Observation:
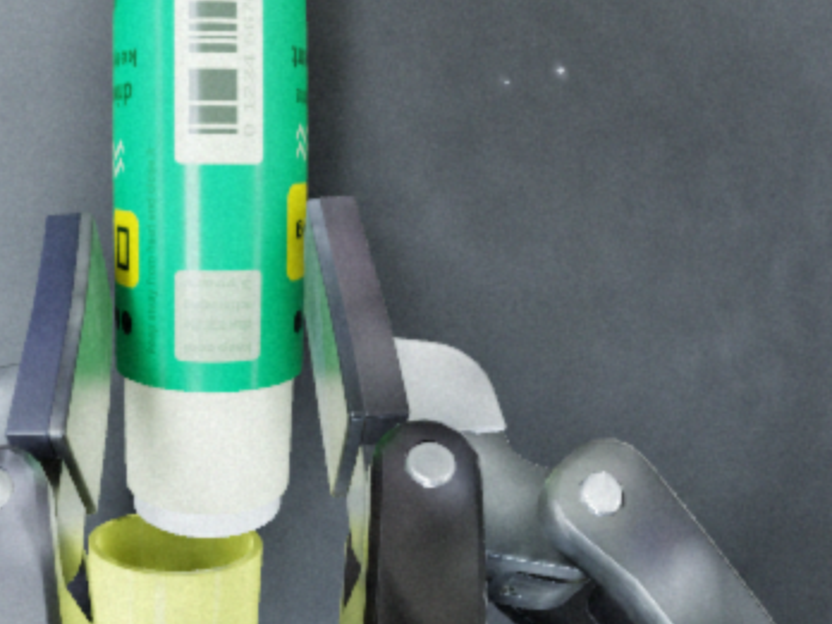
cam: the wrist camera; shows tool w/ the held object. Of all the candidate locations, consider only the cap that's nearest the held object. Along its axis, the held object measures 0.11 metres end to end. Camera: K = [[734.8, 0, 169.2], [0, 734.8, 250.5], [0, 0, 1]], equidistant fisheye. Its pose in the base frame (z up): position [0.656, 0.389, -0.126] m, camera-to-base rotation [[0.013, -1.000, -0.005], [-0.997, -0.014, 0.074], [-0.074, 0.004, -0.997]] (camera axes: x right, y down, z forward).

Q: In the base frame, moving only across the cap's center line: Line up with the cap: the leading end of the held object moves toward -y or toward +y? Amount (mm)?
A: 5.5 mm +y

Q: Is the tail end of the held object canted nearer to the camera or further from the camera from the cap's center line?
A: Nearer

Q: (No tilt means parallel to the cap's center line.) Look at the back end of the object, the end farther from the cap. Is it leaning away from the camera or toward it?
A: Toward it

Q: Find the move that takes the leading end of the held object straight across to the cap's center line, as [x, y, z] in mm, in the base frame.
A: [0.0, 5.5, -2.9]

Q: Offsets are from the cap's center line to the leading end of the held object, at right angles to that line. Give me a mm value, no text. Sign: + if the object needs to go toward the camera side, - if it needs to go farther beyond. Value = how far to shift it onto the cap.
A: -3.1

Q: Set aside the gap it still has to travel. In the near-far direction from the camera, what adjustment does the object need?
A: Move it farther from the camera.

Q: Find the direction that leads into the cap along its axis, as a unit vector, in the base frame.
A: [-1.00, 0.00, 0.01]

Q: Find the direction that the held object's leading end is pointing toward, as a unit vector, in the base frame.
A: [-0.99, -0.01, -0.12]
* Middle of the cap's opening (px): x=175, y=539
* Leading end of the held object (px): x=206, y=504
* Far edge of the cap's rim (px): x=177, y=513
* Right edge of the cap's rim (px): x=253, y=540
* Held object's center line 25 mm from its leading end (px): x=208, y=364
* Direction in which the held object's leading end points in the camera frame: [0.00, 0.99, 0.12]
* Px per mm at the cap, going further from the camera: 2.1
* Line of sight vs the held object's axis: 63°
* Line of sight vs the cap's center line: 68°
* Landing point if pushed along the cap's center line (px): x=205, y=546
